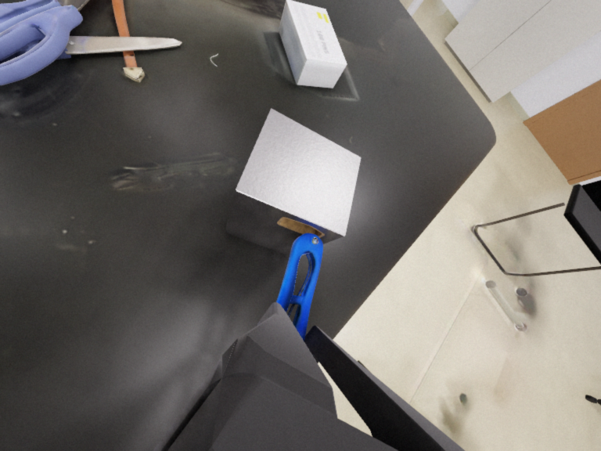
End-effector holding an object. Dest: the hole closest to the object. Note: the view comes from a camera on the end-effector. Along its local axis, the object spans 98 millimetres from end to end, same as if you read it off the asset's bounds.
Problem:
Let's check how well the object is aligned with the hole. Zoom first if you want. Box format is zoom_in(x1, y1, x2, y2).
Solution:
zoom_in(230, 180, 380, 330)
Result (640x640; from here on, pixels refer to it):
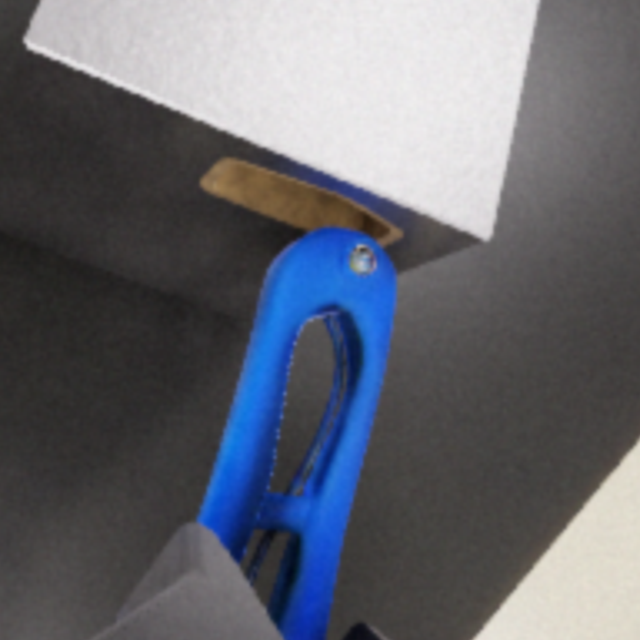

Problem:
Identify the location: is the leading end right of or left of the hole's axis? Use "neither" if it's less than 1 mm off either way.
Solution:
right

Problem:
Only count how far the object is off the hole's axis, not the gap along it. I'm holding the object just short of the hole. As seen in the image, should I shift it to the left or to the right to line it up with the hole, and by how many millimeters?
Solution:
To the left, 6.8 mm

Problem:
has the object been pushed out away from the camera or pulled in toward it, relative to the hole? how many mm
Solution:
pushed out away from the camera, 2.4 mm
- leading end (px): [347, 234]
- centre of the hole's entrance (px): [304, 206]
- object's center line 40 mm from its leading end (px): [270, 532]
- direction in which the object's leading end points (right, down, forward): [0.26, -0.91, 0.34]
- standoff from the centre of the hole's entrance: 1.3 mm
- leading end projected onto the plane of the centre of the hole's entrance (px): [350, 225]
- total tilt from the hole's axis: 2°
